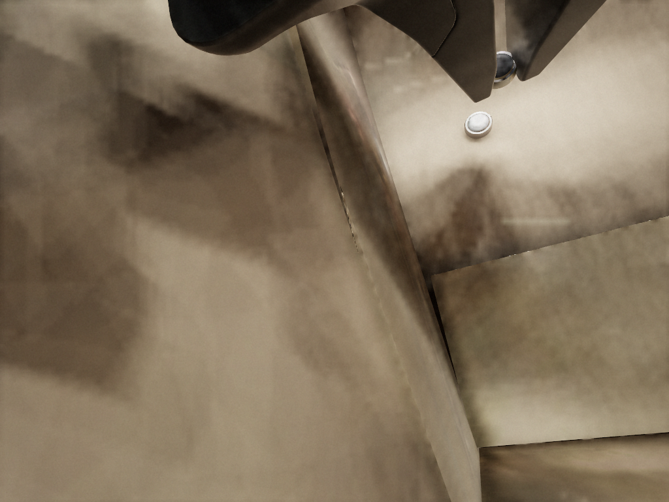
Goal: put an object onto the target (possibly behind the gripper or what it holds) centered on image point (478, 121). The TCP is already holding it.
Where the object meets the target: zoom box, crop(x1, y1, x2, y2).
crop(420, 40, 550, 170)
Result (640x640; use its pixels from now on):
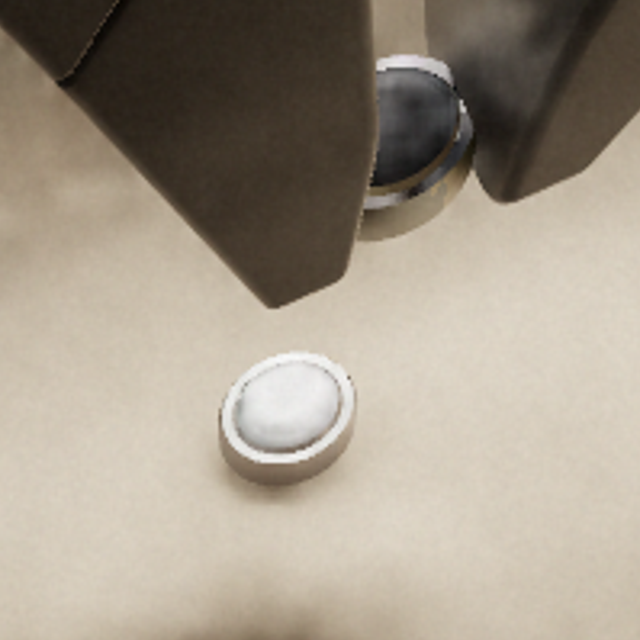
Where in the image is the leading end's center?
(380, 167)
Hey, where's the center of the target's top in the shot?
(287, 402)
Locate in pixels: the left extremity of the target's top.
(219, 409)
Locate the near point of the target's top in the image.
(282, 461)
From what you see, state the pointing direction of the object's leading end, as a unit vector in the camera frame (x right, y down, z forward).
[0.40, 0.10, 0.91]
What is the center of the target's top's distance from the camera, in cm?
12.4 cm
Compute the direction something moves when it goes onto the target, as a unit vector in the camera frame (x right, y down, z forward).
[0.40, 0.18, 0.90]
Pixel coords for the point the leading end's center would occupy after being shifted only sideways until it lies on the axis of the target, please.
(294, 169)
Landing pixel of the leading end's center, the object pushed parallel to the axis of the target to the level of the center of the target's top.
(355, 405)
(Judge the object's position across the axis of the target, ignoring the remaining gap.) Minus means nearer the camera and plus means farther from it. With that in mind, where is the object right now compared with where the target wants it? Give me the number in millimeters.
-0.7 mm
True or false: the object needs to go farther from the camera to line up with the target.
True
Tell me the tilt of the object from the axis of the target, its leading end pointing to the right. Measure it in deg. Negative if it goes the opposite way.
0
